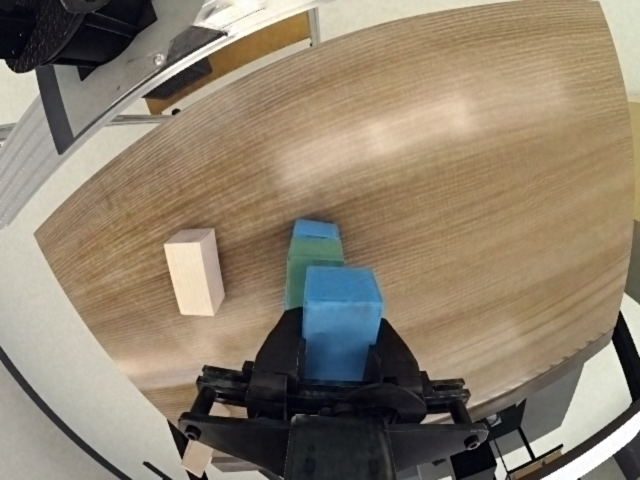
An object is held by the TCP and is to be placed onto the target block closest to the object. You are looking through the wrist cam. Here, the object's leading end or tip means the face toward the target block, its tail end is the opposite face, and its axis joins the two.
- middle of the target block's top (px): (312,307)
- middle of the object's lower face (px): (334,321)
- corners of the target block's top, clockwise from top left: (287,255), (345,260), (333,348), (285,345)
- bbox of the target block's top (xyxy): [285, 255, 345, 348]
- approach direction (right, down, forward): [0.02, -0.37, 0.93]
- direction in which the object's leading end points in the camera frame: [0.03, -0.36, 0.93]
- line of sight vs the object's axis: 37°
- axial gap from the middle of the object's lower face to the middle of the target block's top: 21.5 mm
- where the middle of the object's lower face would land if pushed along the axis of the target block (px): (333,298)

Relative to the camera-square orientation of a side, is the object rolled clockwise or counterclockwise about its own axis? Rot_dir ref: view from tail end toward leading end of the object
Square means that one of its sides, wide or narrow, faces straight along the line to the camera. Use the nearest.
clockwise

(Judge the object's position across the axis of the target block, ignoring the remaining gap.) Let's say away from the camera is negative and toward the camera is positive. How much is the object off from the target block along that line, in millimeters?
+6.3 mm

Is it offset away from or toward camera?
Toward
